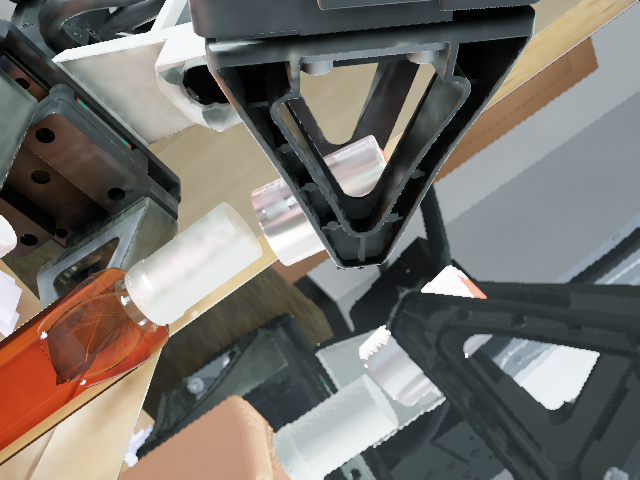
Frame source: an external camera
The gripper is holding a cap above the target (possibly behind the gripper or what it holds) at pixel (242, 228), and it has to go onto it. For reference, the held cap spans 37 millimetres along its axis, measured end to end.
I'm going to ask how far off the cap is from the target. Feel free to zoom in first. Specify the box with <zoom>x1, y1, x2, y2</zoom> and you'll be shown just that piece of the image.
<zoom>200, 120, 450, 370</zoom>
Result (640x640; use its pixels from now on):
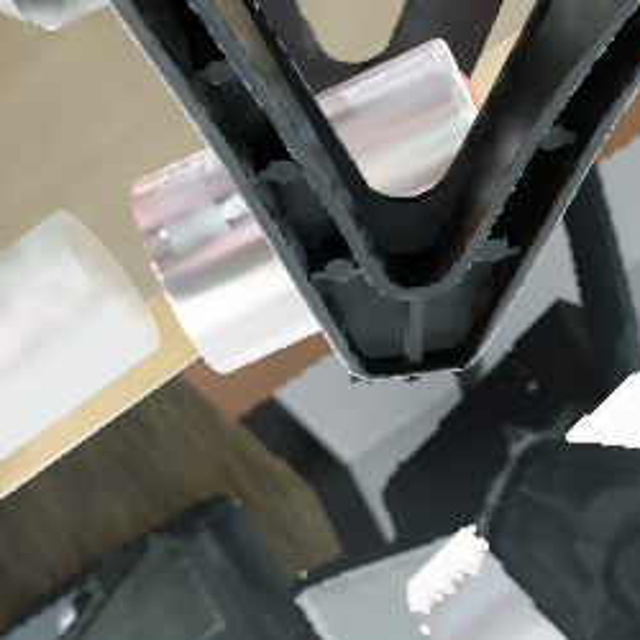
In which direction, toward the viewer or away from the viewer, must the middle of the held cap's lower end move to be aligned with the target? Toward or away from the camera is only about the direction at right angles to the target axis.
Toward
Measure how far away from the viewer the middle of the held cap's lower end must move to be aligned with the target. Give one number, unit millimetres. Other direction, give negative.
-2.7
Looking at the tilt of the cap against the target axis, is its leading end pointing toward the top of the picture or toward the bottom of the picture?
Up
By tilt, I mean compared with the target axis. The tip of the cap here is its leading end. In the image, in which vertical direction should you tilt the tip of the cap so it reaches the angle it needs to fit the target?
Down
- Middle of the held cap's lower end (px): (180, 278)
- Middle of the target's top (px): (109, 277)
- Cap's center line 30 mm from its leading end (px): (433, 159)
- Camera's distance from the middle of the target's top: 19.5 cm
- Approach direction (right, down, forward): [-0.81, 0.58, 0.13]
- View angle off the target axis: 78 degrees
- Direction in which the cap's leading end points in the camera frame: [-0.90, 0.42, 0.13]
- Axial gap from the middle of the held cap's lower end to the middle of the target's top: 5.6 mm
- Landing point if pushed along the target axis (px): (138, 308)
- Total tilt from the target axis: 11 degrees
